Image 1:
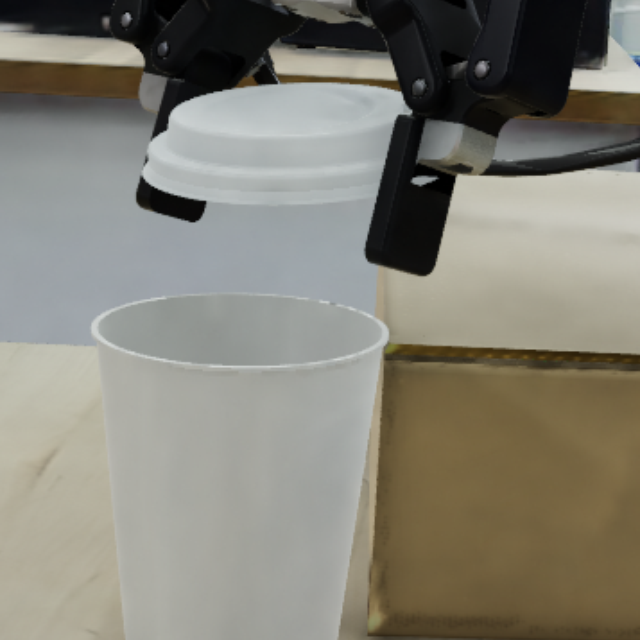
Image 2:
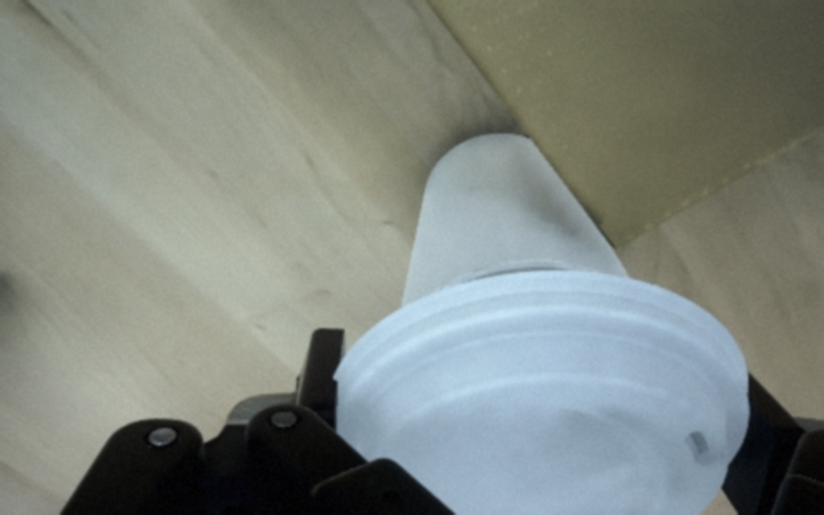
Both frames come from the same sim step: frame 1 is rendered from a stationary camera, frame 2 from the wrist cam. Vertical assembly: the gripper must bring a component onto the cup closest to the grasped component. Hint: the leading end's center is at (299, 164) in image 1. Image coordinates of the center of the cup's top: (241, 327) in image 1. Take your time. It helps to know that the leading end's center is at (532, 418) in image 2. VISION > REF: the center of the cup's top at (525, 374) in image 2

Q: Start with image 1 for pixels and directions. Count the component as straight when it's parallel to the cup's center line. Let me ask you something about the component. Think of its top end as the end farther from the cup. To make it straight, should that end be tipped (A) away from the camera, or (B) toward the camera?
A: A

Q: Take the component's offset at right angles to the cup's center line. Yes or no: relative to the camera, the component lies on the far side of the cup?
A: Yes

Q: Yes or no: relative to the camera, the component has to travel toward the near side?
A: Yes
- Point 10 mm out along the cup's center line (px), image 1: (242, 289)
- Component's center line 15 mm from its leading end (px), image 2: (541, 486)
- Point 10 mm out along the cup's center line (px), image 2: (530, 402)
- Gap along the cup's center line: 39 mm
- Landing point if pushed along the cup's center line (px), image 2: (512, 296)
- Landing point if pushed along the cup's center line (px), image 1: (294, 306)
